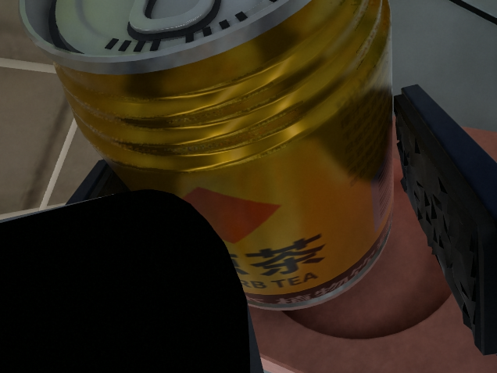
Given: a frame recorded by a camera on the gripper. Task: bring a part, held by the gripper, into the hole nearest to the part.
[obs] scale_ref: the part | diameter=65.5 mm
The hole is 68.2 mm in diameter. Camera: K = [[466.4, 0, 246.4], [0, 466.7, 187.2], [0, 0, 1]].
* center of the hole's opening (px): (352, 234)
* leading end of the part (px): (286, 211)
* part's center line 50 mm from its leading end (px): (245, 104)
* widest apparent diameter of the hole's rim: 215 px
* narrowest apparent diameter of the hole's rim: 185 px
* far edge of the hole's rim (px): (329, 157)
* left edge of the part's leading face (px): (190, 235)
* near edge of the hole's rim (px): (383, 336)
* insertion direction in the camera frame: [0.25, 0.57, 0.78]
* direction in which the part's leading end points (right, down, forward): [0.26, 0.54, 0.80]
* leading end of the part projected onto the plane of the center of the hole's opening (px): (293, 231)
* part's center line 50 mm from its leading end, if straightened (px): (246, 98)
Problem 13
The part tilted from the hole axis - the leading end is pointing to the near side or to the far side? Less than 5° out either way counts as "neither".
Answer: neither
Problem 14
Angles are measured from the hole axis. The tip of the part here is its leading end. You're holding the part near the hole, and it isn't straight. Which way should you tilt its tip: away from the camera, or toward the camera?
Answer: toward
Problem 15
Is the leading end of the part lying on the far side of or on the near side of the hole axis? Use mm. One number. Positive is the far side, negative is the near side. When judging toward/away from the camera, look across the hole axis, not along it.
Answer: +6.3
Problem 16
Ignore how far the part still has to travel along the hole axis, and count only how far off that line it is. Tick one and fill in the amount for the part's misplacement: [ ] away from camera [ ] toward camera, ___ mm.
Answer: Away from camera, 6.3 mm
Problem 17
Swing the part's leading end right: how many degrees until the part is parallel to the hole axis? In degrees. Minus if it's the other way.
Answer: -1
